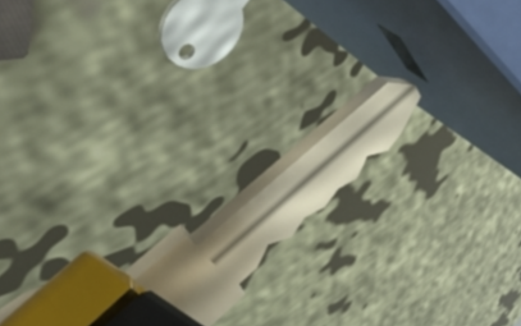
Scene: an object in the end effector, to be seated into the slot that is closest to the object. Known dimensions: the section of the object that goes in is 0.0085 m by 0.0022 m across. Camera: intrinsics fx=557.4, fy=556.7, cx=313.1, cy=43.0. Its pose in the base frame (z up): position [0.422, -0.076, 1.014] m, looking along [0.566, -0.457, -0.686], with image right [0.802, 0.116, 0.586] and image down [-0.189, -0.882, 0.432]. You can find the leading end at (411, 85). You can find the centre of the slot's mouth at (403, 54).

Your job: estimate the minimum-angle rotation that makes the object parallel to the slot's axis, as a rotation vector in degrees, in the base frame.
[-1, 1, 9]
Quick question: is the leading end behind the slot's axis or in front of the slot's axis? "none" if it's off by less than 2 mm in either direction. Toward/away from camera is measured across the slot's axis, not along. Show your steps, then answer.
Leading end at (411, 85), slot at (403, 54)
Gap along the axis ≈ 3.5 mm
Pushed straight in, it lands at (429, 64)
Its miss has a component of 9.4 px toward the viewer
Scale that way ≈ 1.73 px/mm
Offset = 9.4 / 1.73 = 5.4 mm
So: In front
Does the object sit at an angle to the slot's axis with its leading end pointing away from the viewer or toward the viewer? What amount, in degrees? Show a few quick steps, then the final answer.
If it were straight, the object would be seen about 79° from end-on
It's seen about 72° from end-on
Its tail end leans 79 - 72 = 7° toward the viewer, so its leading end points away from the viewer
So: 7° away
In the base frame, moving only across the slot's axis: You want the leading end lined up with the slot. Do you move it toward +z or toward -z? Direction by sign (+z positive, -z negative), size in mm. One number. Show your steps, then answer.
Move to the right ≈ -3.4 mm, along [0.38, -0.43, 0.82]
Move away from the viewer ≈ 5.5 mm, along [0.54, -0.62, -0.57]
z: -3.4 × 0.82 + 5.5 × -0.57 = -5.9 mm
So: -5.9
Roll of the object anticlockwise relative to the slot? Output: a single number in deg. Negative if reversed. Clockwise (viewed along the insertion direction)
11
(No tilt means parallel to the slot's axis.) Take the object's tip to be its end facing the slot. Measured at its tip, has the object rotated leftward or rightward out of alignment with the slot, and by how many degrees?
Rightward, 6°
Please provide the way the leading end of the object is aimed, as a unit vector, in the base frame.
[0.85, 0.53, 0.02]
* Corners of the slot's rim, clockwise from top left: (379, 27), (400, 39), (426, 80), (406, 67)
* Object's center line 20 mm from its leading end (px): (288, 193)
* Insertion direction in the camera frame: [0.68, -0.72, 0.12]
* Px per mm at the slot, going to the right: 7.4
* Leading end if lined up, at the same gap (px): (386, 73)
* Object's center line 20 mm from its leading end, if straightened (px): (301, 207)
